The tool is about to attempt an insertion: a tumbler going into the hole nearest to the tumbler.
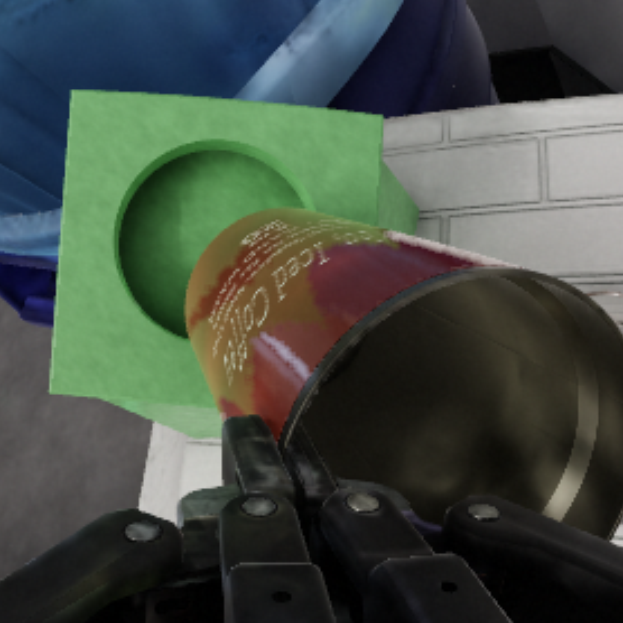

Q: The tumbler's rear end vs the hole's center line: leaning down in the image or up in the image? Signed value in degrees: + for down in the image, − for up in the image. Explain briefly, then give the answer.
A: Leading end at (281, 305)
50 mm back along its center line: (329, 347)
If it were straight, that would be at (298, 305)
The difference has a component of 41.6 px down in the image
At about 3.45 px/mm, that's 41.6 / 3.45 = 12.1 mm
Its rear end leans asin(12.1 / 50) = 14° that way, so its leading end points up in the image
So: 14

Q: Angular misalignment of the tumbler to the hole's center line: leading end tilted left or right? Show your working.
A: Leading end at (281, 305)
50 mm back along its center line: (329, 347)
If it were straight, that would be at (298, 305)
The difference has a component of 33.6 px right
At about 3.39 px/mm, that's 33.6 / 3.39 = 9.9 mm
Its rear end leans asin(9.9 / 50) = 11° that way, so its leading end points left
So: Left

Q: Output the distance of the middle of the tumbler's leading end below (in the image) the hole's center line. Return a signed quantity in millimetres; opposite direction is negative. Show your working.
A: Leading end at (281, 305), hole at (217, 242)
Gap along the axis ≈ 15.7 mm
Pushed straight in, it lands at (277, 305)
Its miss has a component of 62.0 px down in the image
Scale that way ≈ 2.74 px/mm
Offset = 62.0 / 2.74 = 22.6 mm
So: 22.6

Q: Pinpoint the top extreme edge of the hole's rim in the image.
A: (217, 139)

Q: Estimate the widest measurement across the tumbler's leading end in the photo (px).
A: 196

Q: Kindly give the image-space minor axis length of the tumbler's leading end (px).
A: 183

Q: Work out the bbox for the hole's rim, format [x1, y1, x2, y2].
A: [113, 139, 321, 346]

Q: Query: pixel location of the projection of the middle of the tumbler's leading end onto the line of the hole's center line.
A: (218, 238)
